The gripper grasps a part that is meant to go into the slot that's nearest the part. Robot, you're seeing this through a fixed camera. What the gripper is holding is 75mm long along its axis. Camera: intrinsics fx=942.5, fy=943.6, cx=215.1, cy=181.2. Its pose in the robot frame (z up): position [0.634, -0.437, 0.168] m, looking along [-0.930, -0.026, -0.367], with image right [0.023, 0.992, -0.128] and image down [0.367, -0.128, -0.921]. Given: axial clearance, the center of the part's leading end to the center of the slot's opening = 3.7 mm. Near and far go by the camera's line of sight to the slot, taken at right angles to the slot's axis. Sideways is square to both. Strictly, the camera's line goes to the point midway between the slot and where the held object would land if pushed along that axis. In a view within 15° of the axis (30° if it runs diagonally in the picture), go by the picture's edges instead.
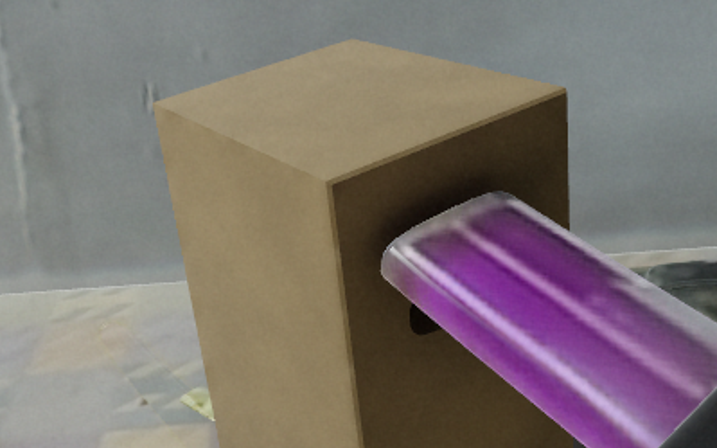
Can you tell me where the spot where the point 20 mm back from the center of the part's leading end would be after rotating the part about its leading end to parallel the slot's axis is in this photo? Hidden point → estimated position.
(559, 281)
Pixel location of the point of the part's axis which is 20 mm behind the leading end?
(558, 312)
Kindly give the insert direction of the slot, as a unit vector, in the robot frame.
[-0.88, -0.47, 0.00]
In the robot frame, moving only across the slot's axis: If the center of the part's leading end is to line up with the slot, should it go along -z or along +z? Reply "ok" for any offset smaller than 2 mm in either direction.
-z
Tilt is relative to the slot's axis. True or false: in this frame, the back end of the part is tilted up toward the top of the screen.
False
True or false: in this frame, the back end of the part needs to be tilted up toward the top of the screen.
True
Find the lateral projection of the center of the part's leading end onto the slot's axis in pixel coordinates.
(491, 295)
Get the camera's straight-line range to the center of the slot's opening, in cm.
14.6 cm
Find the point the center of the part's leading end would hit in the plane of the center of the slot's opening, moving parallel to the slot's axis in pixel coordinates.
(425, 221)
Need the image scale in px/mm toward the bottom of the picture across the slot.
6.7
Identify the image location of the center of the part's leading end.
(443, 229)
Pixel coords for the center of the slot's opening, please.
(473, 286)
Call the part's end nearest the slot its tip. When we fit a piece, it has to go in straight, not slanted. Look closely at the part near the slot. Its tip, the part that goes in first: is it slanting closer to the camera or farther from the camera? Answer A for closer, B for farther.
A
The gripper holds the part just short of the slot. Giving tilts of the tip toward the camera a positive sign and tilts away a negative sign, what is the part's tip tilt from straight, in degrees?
+10°
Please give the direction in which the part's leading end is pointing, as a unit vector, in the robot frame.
[-0.85, -0.48, 0.24]
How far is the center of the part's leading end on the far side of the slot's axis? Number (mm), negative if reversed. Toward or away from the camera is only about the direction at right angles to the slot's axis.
-14.9
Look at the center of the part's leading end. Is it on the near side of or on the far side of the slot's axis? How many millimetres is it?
near side, 14.9 mm
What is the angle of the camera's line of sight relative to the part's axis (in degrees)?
57 degrees
